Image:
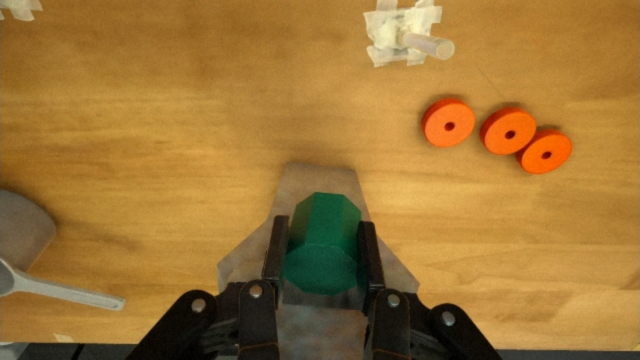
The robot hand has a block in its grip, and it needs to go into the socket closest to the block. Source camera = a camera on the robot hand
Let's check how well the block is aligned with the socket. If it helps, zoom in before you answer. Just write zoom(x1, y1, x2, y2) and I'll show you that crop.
zoom(250, 160, 430, 340)
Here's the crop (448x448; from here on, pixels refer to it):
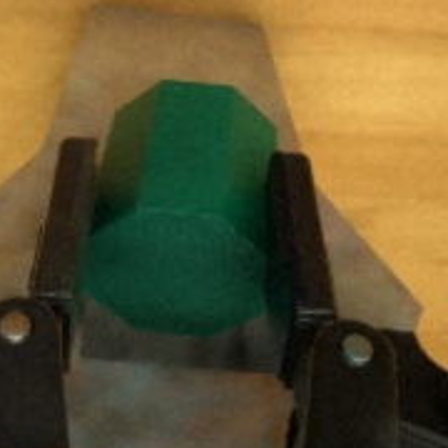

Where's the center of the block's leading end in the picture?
[181, 261]

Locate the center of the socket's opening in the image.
[177, 282]

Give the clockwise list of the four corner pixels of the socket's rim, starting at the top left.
[96, 204], [258, 221], [273, 374], [79, 357]

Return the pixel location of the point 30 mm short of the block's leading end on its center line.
[186, 167]

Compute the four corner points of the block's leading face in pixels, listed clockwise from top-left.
[153, 195], [227, 203], [215, 340], [127, 330]

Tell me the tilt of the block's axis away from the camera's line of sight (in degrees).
38°

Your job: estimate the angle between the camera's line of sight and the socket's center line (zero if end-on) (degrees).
38°

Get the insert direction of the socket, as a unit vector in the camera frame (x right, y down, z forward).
[-0.15, 0.79, 0.59]

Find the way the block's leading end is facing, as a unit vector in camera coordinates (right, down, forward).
[-0.03, 0.80, 0.59]

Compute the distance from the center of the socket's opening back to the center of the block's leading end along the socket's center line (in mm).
3.9 mm

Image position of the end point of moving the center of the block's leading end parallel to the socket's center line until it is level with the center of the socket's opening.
[178, 272]

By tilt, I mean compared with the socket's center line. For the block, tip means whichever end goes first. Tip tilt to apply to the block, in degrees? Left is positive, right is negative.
+7°

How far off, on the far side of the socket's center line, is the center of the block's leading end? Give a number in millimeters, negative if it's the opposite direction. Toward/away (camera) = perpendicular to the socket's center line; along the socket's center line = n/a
2.9

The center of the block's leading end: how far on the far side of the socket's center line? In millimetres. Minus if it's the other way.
2.9

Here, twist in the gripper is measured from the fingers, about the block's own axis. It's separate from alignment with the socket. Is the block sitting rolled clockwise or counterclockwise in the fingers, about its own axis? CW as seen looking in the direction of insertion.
Clockwise

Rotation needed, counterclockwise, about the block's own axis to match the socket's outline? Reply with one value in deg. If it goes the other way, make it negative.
6

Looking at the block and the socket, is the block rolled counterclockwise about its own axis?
No
